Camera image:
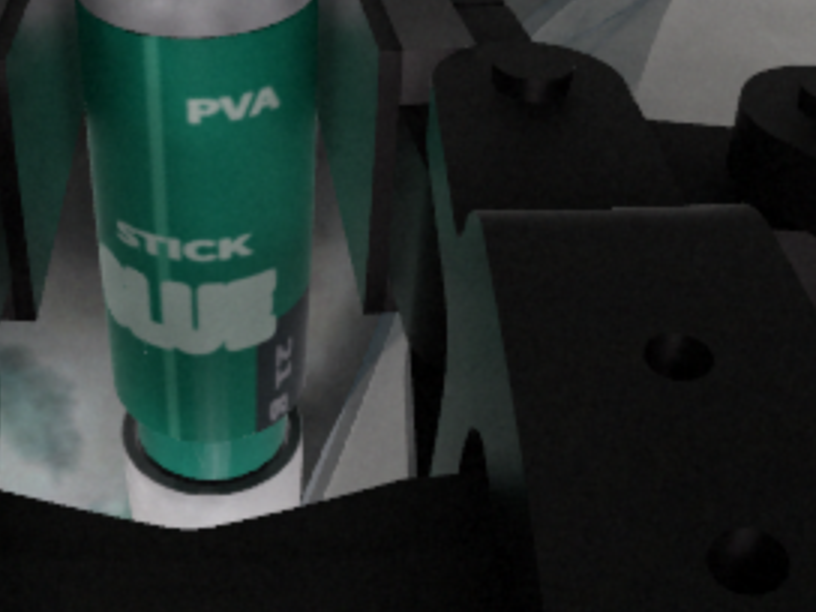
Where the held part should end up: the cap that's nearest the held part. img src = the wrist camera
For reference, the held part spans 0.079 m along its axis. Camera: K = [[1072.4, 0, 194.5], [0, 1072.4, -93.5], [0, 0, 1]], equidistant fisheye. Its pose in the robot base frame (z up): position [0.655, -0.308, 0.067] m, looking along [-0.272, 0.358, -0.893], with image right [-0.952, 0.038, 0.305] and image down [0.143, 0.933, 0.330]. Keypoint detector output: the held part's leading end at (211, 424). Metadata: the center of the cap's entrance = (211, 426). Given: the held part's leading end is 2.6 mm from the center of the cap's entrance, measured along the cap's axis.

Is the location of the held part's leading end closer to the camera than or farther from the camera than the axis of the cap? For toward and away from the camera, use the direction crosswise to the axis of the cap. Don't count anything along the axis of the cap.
Closer
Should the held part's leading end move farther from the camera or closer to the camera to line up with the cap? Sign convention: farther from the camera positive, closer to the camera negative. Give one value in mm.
1.9
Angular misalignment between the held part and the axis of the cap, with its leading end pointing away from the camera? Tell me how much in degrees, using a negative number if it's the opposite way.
0.8
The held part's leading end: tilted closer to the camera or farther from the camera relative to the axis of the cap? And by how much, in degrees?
Farther, 0.8°
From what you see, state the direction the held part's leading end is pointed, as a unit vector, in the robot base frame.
[0.00, 1.00, -0.01]
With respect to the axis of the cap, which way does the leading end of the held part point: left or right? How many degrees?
Left, 0.4°
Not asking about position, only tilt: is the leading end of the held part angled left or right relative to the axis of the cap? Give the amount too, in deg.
Left, 0.4°
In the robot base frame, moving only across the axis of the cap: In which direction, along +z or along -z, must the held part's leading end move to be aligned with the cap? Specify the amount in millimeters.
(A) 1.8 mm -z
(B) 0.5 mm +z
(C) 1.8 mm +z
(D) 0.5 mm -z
A
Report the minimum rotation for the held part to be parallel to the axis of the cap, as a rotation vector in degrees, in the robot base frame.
[1, 0, 0]
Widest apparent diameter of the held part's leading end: 148 px
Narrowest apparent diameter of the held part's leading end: 108 px
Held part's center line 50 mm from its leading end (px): (201, 107)
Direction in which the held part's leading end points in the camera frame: [0.03, 0.93, 0.37]
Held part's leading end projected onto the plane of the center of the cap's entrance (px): (212, 436)
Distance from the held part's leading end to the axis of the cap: 1.9 mm
